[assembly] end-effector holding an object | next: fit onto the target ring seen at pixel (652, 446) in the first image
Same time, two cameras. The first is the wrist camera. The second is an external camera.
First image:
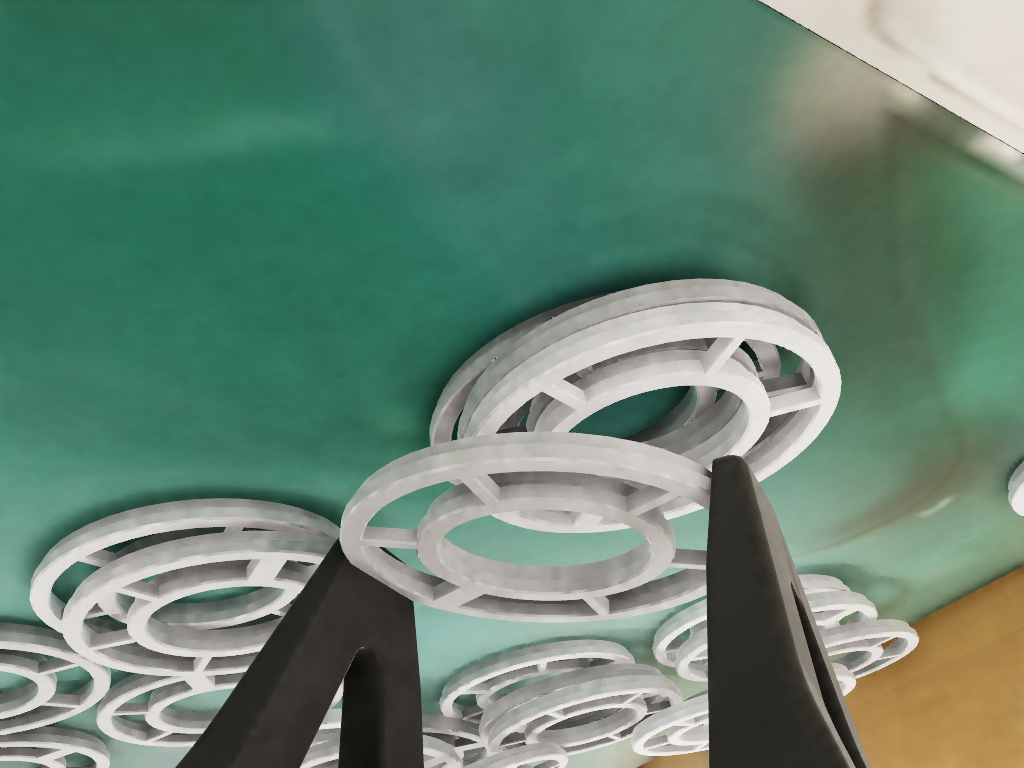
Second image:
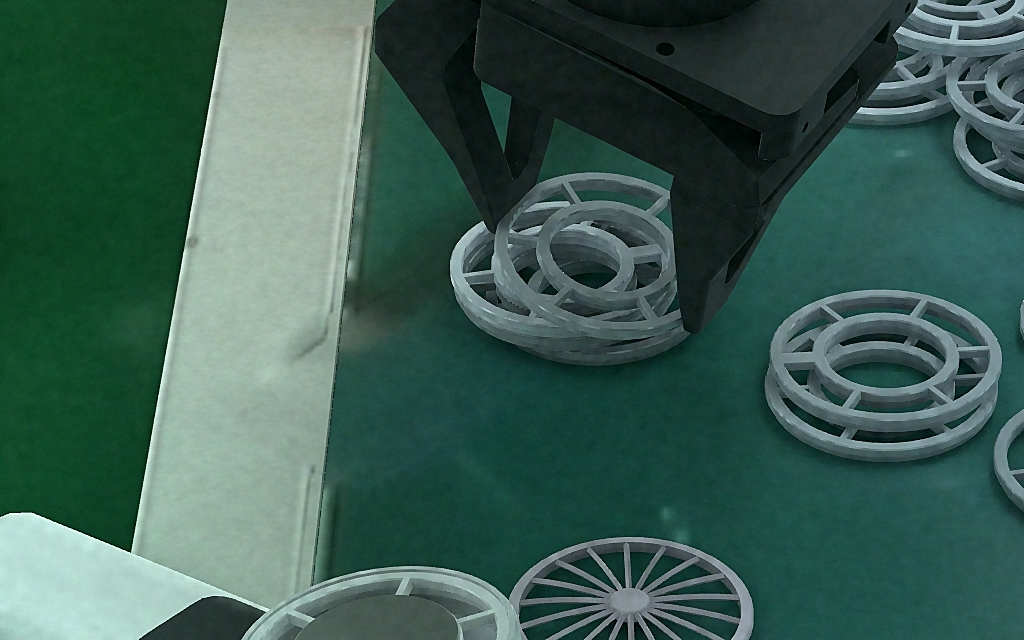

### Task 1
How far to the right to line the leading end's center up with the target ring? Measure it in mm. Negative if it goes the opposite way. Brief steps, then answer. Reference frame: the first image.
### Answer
Leading end at [545, 524], target ring at [652, 446]
Gap along the axis ≈ 7.7 mm
Pushed straight on, it lands at [532, 474]
Its miss has a component of 122.7 px to the left
Scale that way ≈ 7.36 px/mm
Offset = 122.7 / 7.36 = 16.7 mm
=> 16.7
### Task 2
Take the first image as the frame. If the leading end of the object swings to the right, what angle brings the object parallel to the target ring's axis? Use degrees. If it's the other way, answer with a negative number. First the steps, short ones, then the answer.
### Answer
Leading end at [545, 524]
10 mm back along its center line: [544, 598]
If it were straight, that would be at [562, 596]
The difference has a component of 17.9 px to the left
At about 7.93 px/mm, that's 17.9 / 7.93 = 2.3 mm
Its back end leans asin(2.3 / 10) = 13° that way, so its leading end points to the right
=> -13
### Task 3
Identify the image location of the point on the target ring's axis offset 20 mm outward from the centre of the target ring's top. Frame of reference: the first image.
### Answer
[697, 582]
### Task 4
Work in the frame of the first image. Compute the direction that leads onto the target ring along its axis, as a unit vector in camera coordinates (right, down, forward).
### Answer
[-0.20, -0.81, 0.55]
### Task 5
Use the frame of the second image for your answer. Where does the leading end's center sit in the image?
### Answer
[606, 263]
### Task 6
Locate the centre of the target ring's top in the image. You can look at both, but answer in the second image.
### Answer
[562, 260]
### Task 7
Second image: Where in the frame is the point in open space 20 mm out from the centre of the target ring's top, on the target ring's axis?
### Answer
[560, 188]
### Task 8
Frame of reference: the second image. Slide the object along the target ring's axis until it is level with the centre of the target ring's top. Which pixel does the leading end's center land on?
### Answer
[607, 291]
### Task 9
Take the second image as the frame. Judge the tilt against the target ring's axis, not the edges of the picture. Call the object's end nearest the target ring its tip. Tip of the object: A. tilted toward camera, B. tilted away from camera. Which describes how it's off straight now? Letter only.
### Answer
B
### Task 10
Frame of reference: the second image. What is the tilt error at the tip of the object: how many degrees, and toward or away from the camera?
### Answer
10° away from the camera
